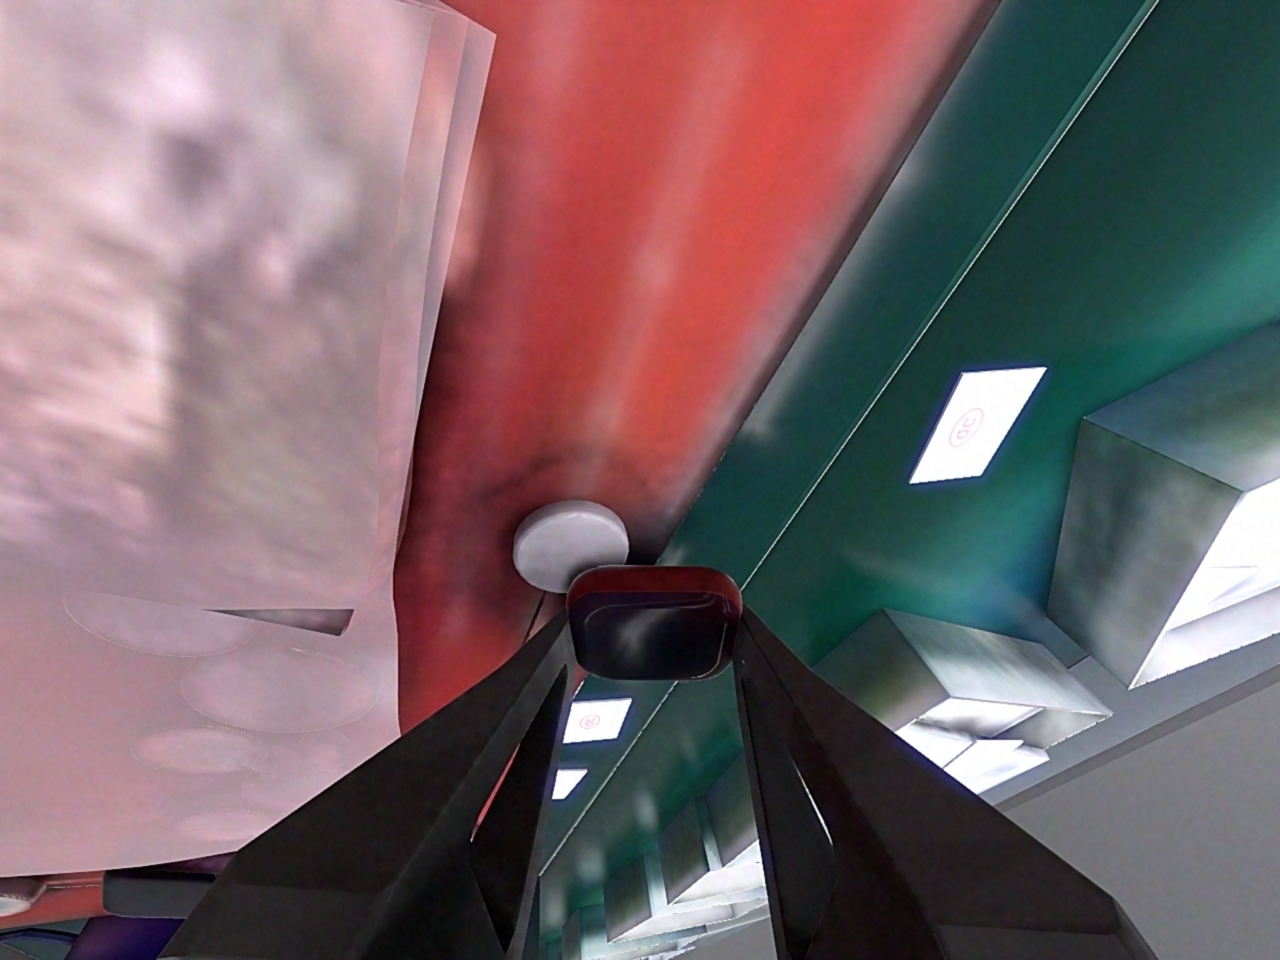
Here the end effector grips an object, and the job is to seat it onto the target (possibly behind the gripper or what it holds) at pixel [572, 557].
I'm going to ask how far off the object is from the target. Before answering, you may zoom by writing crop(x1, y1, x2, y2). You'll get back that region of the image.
crop(480, 340, 930, 790)
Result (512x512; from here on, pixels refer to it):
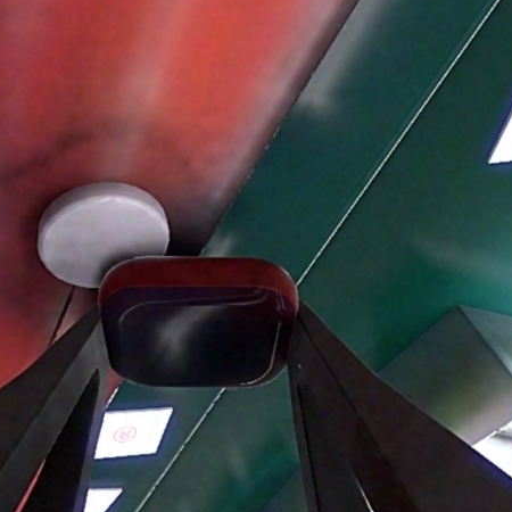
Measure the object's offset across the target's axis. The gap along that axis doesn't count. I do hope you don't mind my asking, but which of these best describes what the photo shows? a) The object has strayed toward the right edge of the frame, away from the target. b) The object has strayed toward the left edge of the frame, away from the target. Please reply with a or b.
a
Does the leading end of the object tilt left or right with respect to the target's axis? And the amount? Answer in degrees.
11° right
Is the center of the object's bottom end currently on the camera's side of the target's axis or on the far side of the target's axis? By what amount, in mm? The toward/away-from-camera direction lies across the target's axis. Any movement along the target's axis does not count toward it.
17.1 mm to the far side
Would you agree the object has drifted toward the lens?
No
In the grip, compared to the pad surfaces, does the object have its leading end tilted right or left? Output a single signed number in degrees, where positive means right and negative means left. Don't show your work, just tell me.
-1
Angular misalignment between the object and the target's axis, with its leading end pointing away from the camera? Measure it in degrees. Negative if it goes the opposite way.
2
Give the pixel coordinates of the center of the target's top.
[105, 247]
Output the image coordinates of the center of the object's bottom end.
[197, 303]
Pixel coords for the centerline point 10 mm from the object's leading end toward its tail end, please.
[197, 340]
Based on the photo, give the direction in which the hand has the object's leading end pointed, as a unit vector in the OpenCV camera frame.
[0.02, -0.58, 0.81]
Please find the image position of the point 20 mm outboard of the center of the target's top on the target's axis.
[110, 322]
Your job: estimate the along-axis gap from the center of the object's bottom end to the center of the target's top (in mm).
7.4
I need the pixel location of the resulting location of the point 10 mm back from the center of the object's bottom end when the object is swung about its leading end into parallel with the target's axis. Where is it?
[206, 340]
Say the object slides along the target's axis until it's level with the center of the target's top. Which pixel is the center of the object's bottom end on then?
[191, 279]
